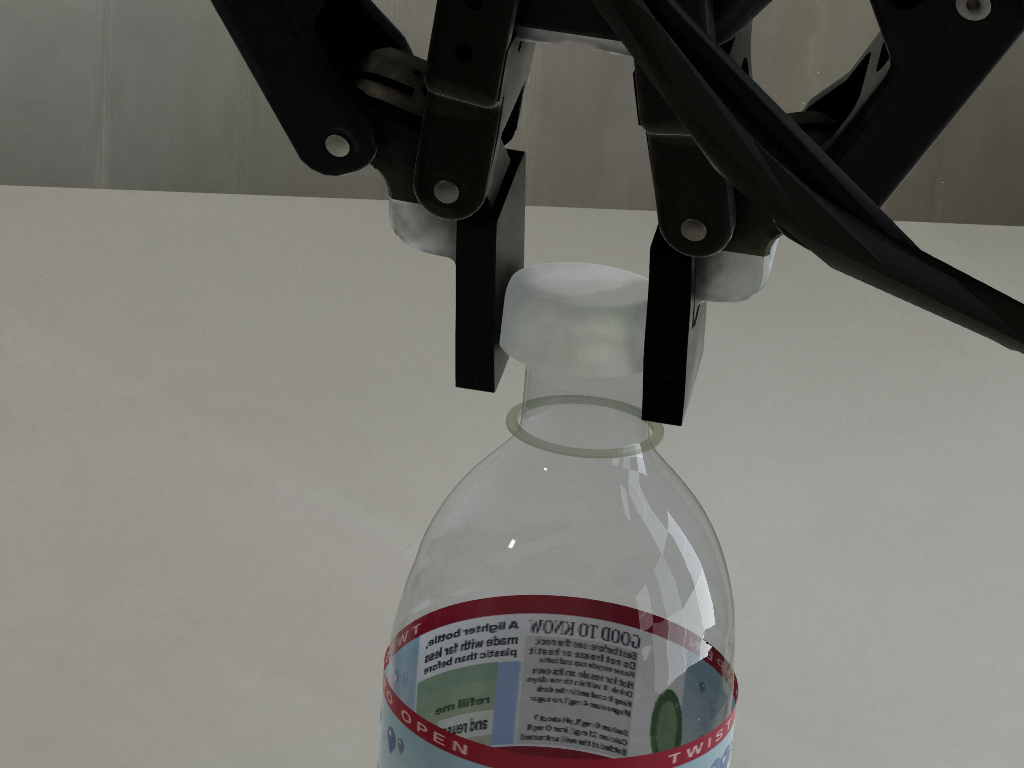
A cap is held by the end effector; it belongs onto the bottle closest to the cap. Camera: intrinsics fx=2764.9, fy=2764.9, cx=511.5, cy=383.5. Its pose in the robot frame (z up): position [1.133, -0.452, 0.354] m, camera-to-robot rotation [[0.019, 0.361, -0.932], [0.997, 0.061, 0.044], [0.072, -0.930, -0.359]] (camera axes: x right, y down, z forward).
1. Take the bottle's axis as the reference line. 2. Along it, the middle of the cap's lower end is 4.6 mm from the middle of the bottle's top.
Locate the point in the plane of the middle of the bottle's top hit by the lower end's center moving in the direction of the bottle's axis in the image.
[577, 373]

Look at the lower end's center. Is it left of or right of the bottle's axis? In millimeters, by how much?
Left, 2.1 mm

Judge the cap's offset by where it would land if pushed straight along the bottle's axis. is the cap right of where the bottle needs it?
no

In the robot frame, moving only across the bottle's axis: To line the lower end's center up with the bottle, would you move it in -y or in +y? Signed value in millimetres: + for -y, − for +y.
-2.2

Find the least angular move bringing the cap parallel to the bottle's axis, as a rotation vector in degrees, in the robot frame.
[1, 0, 0]

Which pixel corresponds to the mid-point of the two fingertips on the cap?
[580, 375]

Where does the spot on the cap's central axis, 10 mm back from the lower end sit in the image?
[585, 294]

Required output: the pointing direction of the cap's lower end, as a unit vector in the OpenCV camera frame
[-0.09, 0.93, 0.35]

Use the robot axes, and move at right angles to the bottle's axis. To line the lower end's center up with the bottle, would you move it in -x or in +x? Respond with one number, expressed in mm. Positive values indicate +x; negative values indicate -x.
-2.2

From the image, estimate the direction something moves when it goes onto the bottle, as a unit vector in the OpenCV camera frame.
[-0.07, 0.93, 0.36]

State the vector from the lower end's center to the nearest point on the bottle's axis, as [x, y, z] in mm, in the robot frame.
[-2.2, 2.2, 0.0]

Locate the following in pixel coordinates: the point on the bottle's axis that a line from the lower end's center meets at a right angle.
[592, 345]

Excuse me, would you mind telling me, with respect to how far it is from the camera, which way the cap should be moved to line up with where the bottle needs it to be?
Farther from the camera

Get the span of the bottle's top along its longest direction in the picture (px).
127 px

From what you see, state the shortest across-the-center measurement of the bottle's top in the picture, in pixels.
45 px

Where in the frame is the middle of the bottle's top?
[589, 370]

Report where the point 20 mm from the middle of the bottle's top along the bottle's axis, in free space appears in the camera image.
[599, 261]

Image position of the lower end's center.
[579, 348]

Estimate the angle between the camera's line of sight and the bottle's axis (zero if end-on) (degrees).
69°

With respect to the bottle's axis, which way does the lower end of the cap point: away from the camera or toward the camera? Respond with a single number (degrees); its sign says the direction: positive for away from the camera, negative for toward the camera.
-1

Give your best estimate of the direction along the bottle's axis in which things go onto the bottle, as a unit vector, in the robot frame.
[0.00, 0.00, -1.00]

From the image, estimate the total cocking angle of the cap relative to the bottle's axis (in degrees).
1°
